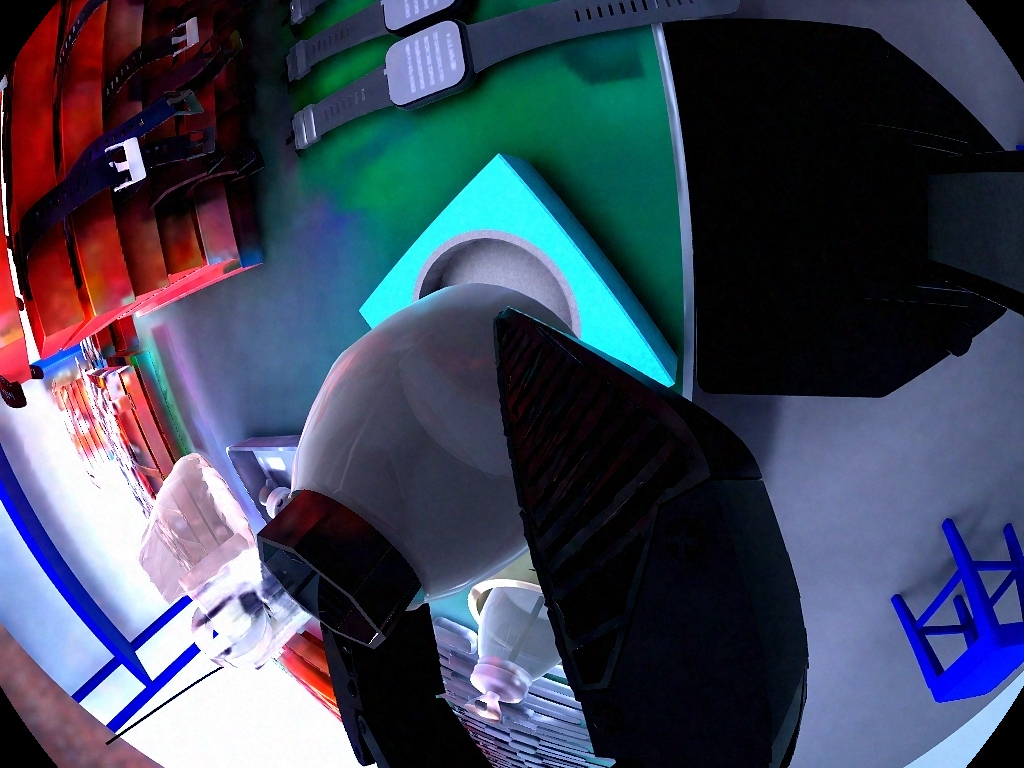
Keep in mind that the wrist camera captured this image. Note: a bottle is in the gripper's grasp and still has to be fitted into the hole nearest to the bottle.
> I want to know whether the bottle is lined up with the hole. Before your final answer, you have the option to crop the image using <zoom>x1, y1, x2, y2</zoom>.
<zoom>200, 178, 790, 768</zoom>
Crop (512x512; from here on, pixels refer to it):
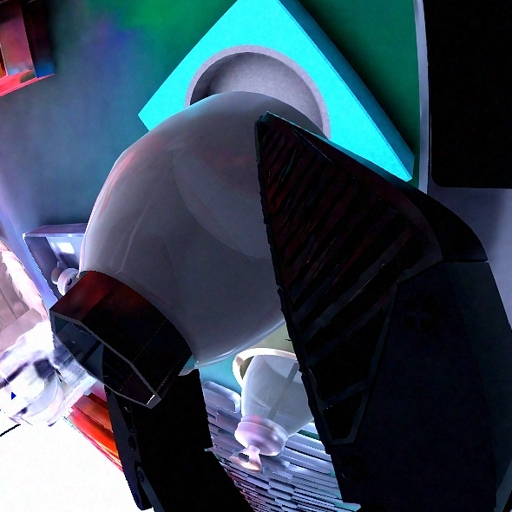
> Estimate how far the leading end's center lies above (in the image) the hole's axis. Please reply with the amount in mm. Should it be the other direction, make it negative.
-6.6
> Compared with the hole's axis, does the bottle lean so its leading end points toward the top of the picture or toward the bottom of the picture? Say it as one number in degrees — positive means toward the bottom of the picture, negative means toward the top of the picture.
-3
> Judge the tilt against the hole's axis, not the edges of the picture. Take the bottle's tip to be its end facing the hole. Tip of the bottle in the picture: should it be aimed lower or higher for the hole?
lower
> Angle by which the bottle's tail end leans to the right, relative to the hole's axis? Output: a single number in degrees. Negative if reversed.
3
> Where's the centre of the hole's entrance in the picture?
(250, 127)
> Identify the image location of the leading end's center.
(252, 183)
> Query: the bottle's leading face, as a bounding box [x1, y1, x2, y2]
[174, 90, 347, 258]
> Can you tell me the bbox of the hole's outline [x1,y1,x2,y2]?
[189, 52, 322, 194]
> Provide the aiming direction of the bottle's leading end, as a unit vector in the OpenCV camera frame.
[0.35, -0.45, 0.82]
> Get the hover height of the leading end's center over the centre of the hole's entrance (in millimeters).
39.9 mm
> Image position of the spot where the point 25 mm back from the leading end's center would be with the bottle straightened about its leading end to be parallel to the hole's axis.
(215, 217)
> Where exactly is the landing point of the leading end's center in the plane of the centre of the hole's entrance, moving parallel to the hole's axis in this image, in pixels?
(292, 146)
